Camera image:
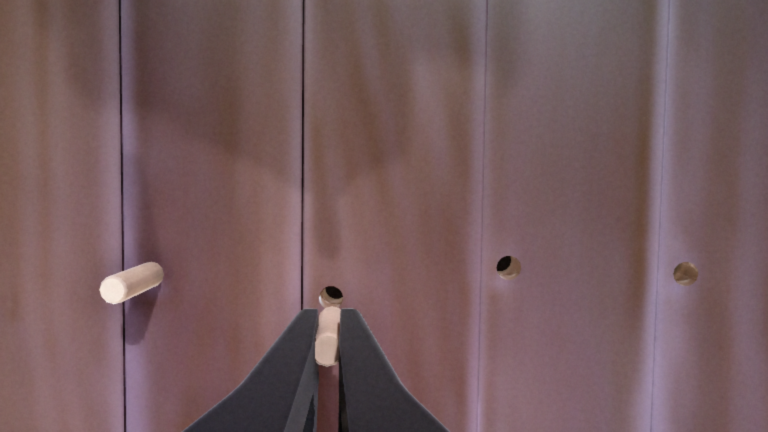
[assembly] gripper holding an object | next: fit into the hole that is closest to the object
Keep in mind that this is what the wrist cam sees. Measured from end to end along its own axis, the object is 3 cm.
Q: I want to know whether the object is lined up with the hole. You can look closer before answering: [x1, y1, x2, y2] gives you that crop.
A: [260, 250, 400, 390]
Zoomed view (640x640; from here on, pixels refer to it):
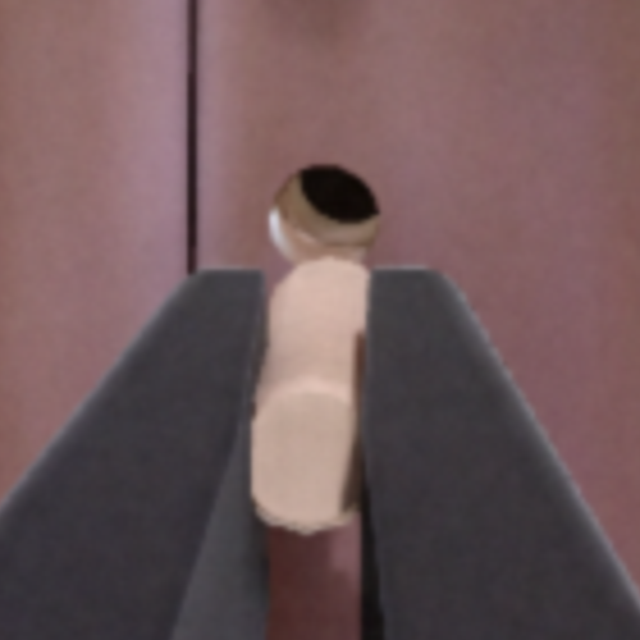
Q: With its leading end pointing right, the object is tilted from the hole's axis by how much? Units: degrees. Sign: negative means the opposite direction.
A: -4
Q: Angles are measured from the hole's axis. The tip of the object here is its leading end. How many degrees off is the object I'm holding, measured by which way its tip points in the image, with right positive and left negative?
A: -4°
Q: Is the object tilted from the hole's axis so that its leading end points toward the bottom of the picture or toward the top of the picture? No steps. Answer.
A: down
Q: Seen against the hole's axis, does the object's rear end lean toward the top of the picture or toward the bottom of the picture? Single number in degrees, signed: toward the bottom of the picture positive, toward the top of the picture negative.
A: -4
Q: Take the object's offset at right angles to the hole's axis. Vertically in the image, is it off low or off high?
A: Low
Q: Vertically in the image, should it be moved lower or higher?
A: Higher
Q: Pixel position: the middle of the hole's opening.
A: (324, 219)
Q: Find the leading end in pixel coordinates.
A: (329, 316)
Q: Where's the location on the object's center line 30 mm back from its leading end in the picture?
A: (307, 457)
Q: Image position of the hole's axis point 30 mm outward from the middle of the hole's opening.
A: (243, 374)
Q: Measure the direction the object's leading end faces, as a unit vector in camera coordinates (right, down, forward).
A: [-0.06, 0.00, 1.00]
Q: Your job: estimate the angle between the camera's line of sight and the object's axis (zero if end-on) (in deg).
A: 9 degrees
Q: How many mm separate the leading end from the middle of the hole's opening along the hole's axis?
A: Can't tell exactly from nearly end-on: roughly 1 to 16 mm. A look from the side would settle it.
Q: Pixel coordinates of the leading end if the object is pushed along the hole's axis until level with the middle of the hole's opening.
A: (351, 267)
